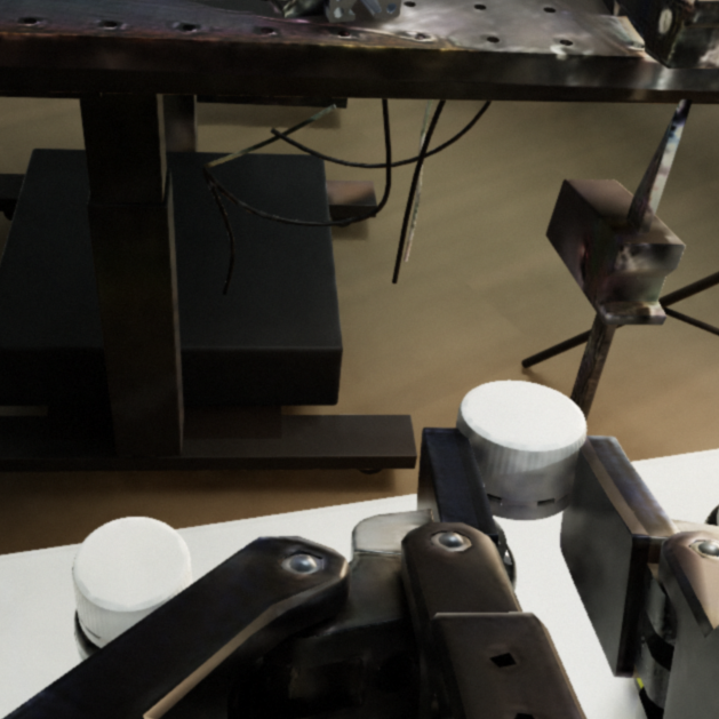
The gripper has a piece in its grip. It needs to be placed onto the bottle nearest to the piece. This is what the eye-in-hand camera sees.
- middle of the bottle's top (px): [466, 538]
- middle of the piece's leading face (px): [511, 479]
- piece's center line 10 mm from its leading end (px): [519, 431]
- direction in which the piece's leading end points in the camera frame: [-0.05, 0.86, 0.50]
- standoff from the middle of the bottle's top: 31 mm
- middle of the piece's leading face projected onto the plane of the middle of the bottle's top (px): [482, 582]
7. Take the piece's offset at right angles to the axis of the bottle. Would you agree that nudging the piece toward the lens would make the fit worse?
Yes
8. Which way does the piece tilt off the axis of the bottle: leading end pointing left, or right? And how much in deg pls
4.9° right
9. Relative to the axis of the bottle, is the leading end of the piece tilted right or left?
right
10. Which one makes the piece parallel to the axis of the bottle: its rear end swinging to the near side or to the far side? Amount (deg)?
11.4° to the near side
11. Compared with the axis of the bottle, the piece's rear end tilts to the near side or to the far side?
far side
